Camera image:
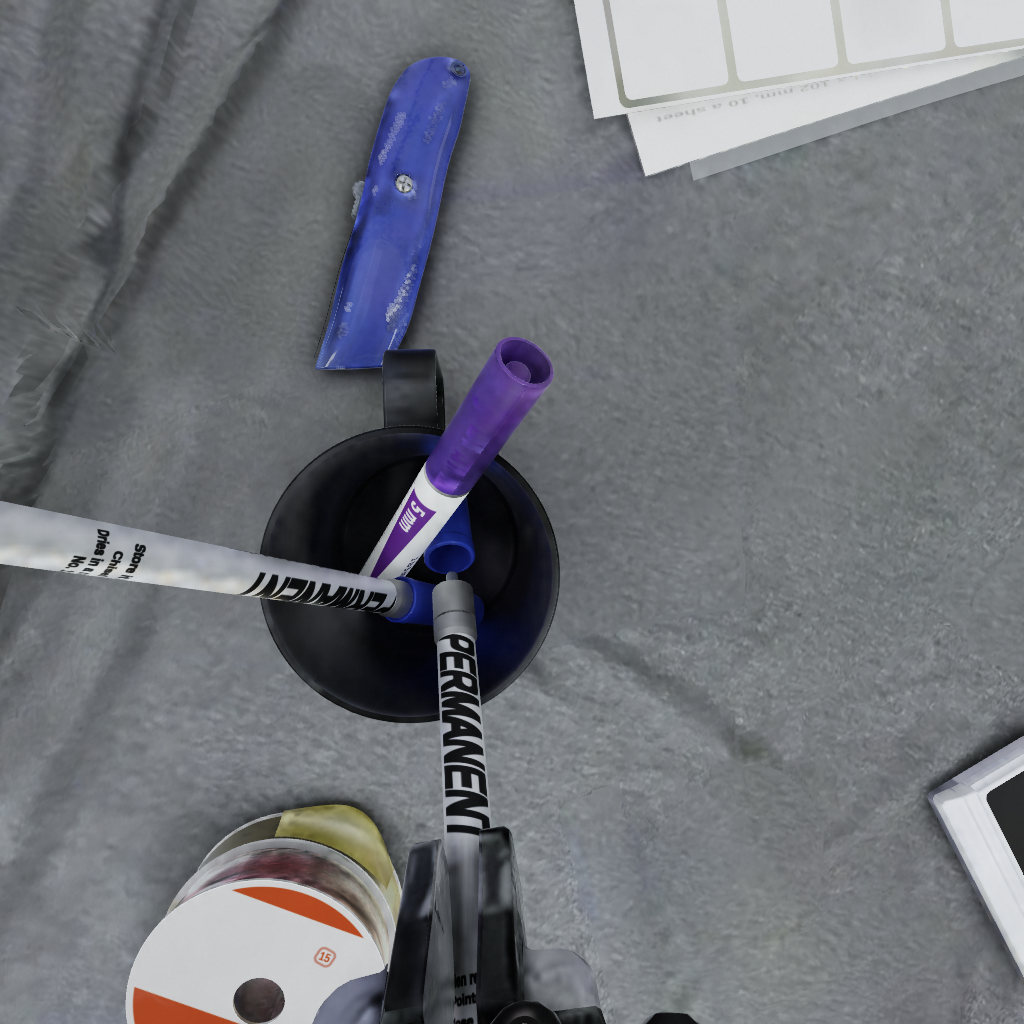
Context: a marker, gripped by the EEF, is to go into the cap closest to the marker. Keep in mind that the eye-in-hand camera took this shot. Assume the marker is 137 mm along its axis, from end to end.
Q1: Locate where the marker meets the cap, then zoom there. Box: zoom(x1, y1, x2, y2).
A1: zoom(370, 510, 570, 710)
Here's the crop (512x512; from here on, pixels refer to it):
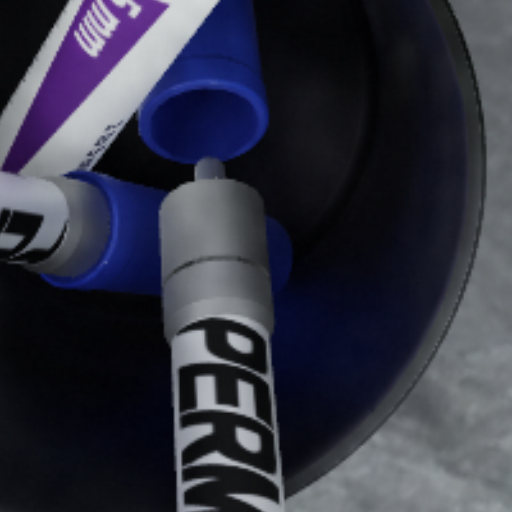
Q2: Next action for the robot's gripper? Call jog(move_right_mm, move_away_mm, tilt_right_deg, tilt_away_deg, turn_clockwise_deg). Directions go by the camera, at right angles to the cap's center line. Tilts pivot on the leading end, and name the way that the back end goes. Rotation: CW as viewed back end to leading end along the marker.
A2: jog(-0.2, -0.1, 1, -1, 0)
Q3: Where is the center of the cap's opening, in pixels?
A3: (204, 124)
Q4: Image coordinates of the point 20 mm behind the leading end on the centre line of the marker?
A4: (217, 293)
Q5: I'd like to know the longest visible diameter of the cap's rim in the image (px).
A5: 110
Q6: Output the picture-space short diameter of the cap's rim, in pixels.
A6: 71
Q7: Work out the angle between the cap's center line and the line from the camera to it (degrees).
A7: 50
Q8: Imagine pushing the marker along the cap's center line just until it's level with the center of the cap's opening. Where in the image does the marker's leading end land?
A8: (206, 124)
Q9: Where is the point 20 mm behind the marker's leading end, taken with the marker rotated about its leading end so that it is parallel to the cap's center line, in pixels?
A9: (219, 291)
